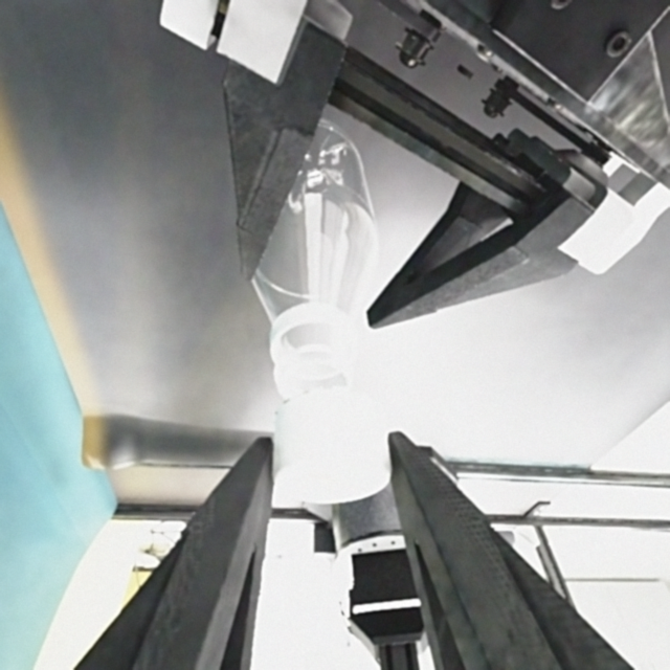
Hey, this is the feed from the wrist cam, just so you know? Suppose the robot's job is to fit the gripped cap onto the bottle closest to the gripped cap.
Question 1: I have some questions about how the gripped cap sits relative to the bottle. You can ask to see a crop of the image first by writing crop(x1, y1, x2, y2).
crop(160, 200, 470, 510)
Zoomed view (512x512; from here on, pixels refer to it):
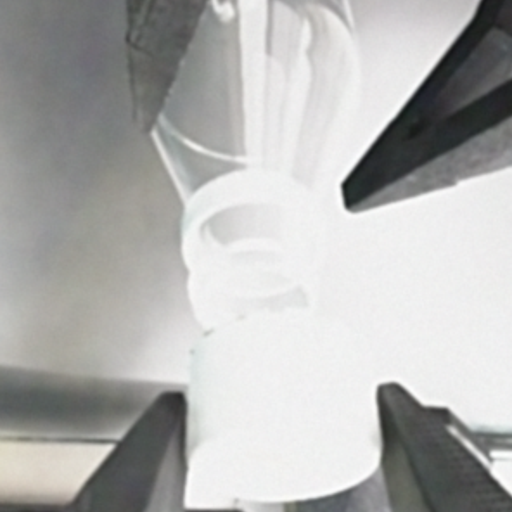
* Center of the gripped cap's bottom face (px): [280, 359]
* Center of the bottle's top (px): [255, 306]
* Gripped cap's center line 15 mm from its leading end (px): [283, 445]
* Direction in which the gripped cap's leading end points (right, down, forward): [-0.05, -0.74, 0.67]
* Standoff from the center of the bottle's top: 19.8 mm
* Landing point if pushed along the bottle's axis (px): [275, 273]
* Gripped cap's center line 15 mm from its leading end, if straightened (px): [284, 441]
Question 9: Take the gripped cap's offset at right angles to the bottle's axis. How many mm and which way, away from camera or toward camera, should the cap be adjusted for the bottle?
9.5 mm away from the camera.
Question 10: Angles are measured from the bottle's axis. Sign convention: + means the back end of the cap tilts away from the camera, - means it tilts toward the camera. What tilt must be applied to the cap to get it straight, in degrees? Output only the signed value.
-5
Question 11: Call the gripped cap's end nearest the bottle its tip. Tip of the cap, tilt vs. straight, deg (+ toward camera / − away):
5°
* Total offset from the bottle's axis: 10.4 mm
